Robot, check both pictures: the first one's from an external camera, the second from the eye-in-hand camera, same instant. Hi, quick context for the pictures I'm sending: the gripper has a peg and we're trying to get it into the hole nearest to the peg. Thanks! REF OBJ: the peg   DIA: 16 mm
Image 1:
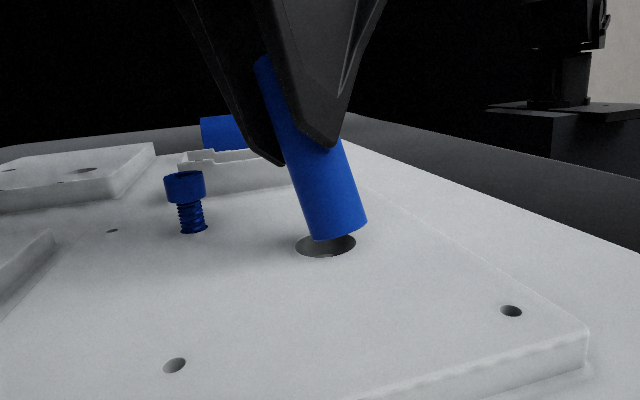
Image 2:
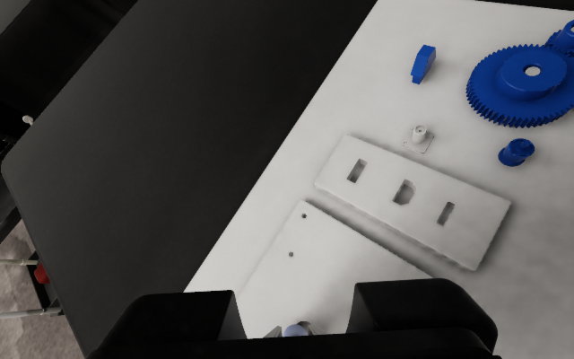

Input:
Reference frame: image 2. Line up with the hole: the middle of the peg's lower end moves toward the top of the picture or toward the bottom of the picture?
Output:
up

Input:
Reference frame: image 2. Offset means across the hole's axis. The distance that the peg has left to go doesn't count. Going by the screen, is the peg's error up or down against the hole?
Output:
The error is down on the screen.

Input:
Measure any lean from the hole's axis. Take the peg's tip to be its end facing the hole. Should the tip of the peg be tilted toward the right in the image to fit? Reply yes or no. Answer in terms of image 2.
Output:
yes

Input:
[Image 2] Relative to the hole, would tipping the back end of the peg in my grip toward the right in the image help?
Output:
No

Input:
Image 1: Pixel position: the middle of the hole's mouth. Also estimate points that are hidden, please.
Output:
(325, 243)

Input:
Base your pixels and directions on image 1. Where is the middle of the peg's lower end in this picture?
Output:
(340, 231)

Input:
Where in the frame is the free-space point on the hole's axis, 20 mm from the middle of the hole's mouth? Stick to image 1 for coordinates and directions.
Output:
(318, 175)

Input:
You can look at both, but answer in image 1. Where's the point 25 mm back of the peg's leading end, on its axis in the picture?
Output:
(310, 144)

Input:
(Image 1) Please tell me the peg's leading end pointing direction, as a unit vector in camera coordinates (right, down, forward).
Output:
[0.32, 0.94, 0.08]

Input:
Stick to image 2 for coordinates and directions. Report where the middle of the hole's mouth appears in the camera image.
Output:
(304, 335)

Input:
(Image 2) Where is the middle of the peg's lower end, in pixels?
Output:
(295, 338)

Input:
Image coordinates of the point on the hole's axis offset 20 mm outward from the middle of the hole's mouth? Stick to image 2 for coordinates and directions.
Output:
(295, 343)

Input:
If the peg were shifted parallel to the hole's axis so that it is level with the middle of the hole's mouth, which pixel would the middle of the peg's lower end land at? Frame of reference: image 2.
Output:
(297, 336)

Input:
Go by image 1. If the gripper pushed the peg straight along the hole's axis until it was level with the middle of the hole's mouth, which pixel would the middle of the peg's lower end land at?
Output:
(341, 246)
